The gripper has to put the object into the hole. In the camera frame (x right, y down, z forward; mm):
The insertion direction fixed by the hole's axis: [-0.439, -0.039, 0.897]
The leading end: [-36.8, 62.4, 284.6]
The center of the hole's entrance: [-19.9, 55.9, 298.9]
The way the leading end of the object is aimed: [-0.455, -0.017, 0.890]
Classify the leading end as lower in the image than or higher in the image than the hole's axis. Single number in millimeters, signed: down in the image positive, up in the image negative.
+6
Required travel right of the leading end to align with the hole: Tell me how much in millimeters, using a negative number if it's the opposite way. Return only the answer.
+22
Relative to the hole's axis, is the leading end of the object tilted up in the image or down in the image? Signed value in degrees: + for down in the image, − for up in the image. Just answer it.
+1.2
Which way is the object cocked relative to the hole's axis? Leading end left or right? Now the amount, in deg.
1.0° left
